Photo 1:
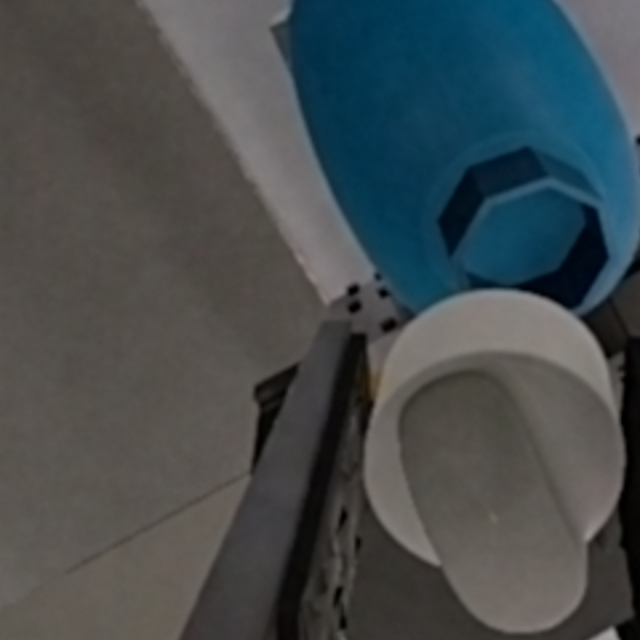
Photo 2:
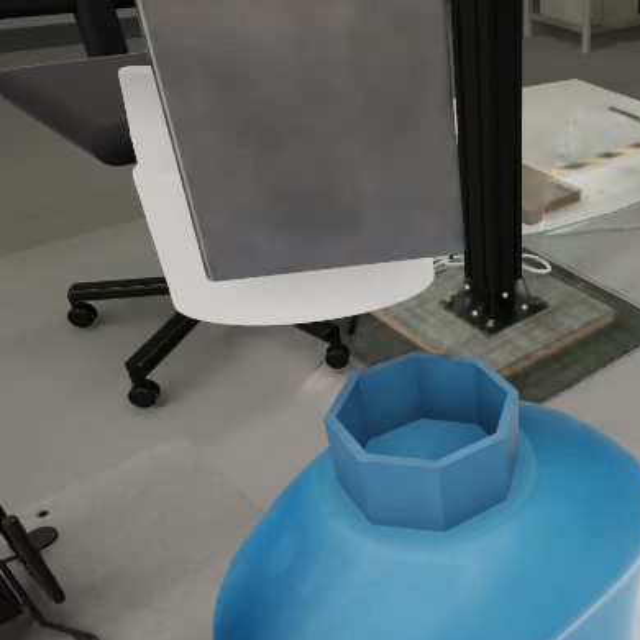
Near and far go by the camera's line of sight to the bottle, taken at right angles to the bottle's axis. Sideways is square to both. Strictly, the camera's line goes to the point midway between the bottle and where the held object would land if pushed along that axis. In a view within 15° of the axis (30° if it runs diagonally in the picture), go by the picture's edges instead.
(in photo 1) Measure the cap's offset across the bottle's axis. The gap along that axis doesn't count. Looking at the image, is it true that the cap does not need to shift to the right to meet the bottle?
No
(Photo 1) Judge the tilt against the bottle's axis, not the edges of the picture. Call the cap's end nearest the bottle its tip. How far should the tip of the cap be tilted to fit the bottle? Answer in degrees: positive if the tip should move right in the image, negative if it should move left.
-12°
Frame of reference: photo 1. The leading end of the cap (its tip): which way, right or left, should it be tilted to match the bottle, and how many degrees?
Left, 12°
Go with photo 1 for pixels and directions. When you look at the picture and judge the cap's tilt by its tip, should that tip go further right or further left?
The tip should go further left.
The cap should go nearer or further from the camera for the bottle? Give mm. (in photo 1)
Nearer, 6.4 mm.
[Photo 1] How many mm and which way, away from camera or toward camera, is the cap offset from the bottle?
6.4 mm away from the camera.
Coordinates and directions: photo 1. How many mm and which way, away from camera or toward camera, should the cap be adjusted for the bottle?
6.4 mm toward the camera.
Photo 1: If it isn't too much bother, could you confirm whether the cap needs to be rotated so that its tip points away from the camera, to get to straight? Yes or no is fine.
No
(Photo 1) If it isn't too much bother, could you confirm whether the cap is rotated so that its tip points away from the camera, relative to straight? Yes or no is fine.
Yes
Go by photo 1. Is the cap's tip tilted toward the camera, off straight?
No.
